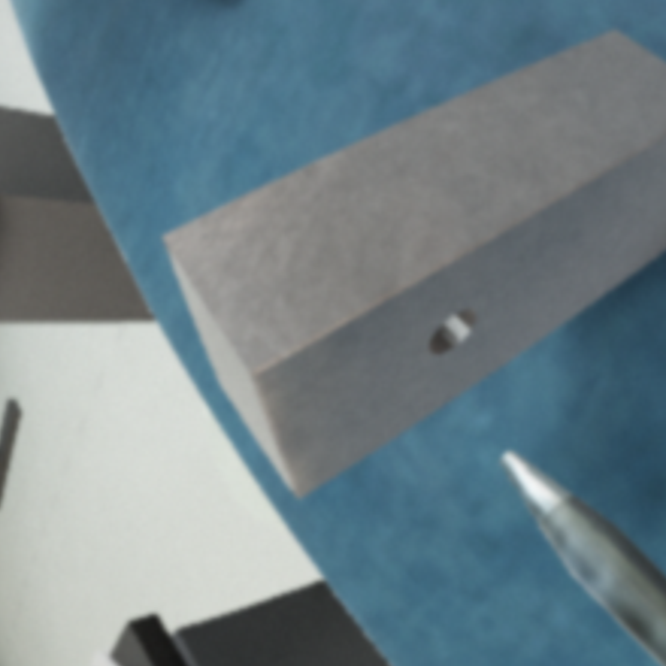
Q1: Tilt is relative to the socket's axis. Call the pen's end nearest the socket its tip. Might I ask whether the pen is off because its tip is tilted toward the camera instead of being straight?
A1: No
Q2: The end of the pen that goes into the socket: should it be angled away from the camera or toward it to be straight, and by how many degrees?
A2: Toward the camera, 5.5°
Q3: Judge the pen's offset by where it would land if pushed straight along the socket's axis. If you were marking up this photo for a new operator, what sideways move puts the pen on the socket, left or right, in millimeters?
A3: Right, 7.7 mm
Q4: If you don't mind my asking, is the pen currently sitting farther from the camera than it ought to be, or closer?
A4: closer
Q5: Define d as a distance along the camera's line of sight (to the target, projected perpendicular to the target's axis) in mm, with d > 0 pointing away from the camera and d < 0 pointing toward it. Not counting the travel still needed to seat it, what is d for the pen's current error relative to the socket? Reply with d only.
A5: -4.3
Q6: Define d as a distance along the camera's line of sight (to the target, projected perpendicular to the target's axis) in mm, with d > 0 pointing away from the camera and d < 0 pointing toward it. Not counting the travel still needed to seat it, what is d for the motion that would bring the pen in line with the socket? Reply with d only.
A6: 4.3
